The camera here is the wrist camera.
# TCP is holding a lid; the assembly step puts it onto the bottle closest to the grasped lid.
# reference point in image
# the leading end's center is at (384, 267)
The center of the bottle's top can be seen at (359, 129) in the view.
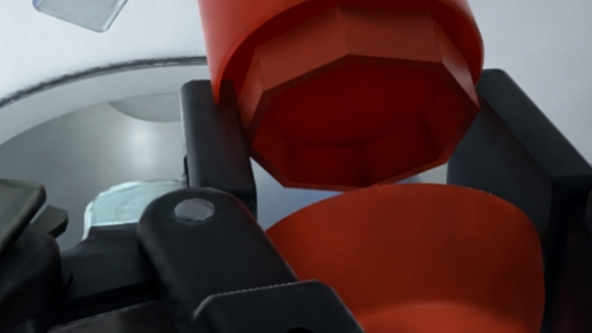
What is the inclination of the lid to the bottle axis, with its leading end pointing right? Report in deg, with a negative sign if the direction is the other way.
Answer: 0
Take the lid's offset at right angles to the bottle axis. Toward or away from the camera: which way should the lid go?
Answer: Toward the camera
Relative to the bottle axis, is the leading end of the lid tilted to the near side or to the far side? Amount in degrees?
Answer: far side, 1 degree
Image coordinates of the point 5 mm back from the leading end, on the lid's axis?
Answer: (392, 305)
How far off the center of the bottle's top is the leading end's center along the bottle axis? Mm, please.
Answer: 16.6 mm
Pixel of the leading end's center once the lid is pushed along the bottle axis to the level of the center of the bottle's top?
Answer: (362, 152)
